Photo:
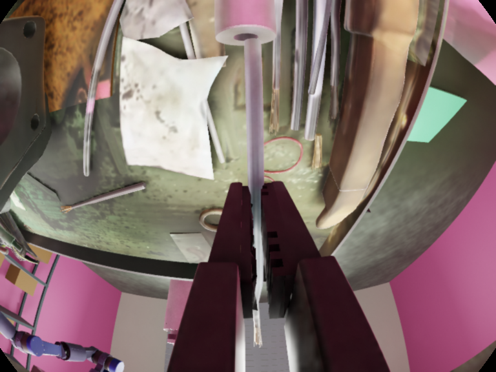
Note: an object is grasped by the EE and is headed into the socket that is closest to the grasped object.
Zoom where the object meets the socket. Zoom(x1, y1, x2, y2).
zoom(200, 20, 310, 130)
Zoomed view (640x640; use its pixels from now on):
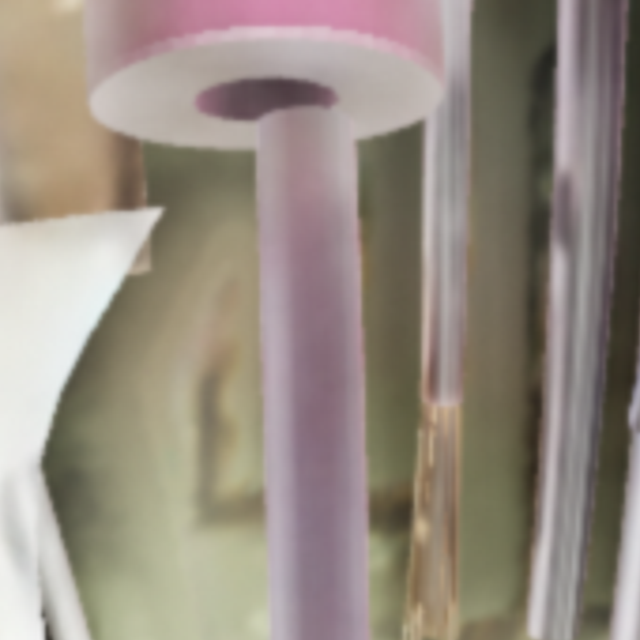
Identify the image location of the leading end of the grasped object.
(304, 122)
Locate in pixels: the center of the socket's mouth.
(266, 100)
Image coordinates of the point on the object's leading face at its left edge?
(255, 123)
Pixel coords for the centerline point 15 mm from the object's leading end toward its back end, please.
(315, 405)
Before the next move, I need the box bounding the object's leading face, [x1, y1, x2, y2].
[256, 106, 353, 136]
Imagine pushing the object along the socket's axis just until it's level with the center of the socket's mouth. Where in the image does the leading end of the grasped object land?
(303, 89)
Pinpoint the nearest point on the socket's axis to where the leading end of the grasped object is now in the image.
(267, 132)
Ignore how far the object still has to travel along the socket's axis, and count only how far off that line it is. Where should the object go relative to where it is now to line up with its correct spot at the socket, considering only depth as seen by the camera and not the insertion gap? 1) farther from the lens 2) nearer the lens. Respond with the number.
1
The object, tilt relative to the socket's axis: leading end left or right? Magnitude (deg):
0.1° left
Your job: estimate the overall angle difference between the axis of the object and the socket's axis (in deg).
1.2
